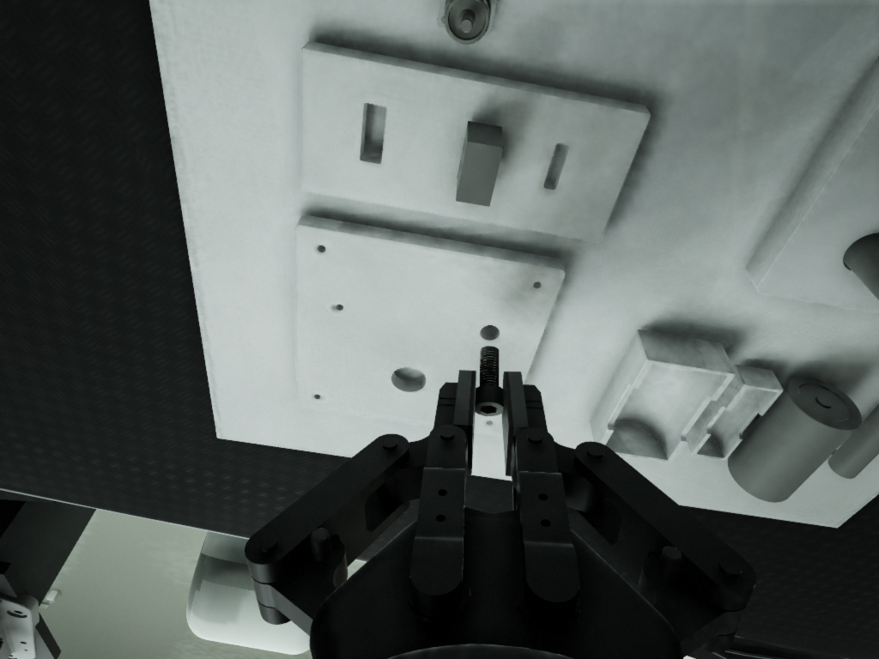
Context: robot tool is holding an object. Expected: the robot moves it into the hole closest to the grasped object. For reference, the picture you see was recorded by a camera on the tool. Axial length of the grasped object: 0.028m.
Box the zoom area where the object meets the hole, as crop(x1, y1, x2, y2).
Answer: crop(420, 280, 570, 430)
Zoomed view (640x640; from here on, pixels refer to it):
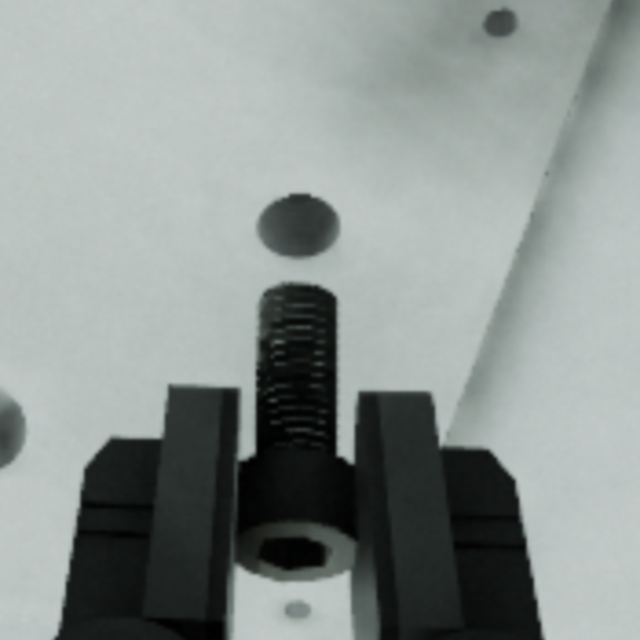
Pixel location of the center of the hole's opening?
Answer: (299, 227)
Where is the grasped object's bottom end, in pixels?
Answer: (297, 300)
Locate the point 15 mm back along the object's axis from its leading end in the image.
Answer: (296, 432)
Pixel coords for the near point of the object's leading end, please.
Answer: (297, 278)
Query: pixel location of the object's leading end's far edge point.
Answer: (298, 322)
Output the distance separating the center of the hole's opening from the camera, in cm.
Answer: 25.2 cm
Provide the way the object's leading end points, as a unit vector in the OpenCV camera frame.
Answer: [0.06, -0.82, 0.57]
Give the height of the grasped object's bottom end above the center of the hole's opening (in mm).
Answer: 17
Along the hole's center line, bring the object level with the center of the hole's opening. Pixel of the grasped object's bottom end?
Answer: (295, 192)
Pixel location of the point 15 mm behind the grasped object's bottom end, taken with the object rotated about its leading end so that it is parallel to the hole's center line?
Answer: (300, 408)
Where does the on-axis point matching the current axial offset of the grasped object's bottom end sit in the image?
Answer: (301, 336)
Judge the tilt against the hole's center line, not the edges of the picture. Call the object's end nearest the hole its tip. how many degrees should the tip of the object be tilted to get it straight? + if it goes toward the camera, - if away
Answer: -14°
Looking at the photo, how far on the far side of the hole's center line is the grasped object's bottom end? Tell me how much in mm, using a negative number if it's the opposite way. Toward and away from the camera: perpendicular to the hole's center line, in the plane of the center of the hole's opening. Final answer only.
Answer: -5
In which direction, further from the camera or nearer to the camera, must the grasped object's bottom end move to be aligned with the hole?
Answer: further
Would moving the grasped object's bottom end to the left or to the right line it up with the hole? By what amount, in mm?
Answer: 0 mm
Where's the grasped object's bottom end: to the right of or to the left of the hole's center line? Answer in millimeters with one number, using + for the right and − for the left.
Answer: 0
